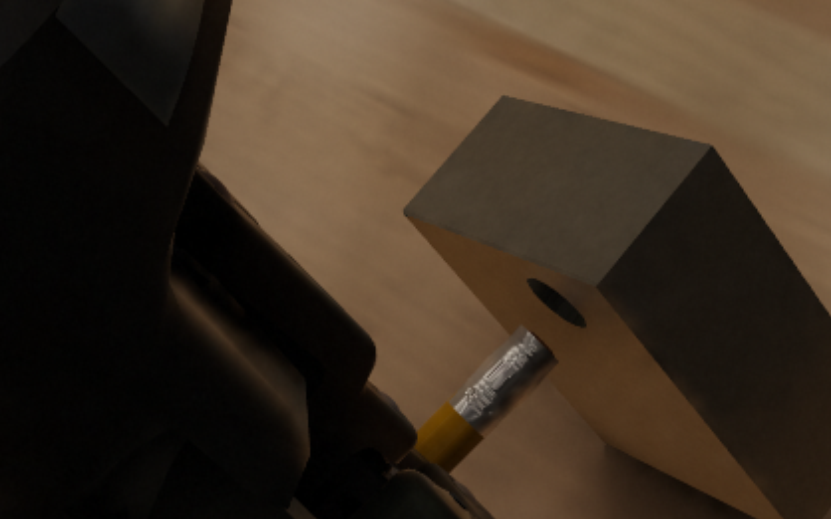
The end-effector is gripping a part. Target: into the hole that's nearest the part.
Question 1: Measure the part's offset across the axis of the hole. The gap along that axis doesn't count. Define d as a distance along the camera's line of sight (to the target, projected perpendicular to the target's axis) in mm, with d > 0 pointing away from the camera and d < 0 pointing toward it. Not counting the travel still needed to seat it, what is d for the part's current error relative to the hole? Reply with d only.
3.3

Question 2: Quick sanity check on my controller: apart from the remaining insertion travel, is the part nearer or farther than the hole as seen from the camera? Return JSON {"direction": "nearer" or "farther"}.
{"direction": "farther"}

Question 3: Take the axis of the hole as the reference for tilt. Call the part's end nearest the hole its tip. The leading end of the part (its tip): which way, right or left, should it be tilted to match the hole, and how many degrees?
Left, 5.1°

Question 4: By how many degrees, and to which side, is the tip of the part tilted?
5.1° to the right

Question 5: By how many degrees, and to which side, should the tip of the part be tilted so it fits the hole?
5.1° to the left

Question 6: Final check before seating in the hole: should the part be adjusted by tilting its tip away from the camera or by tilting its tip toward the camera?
It should be adjusted by tilting its tip 11.5° away from the camera.

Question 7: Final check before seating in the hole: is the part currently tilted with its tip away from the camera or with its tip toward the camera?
It is tilted with its tip 11.5° toward the camera.

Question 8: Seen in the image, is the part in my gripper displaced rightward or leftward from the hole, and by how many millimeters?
Rightward, 1.9 mm
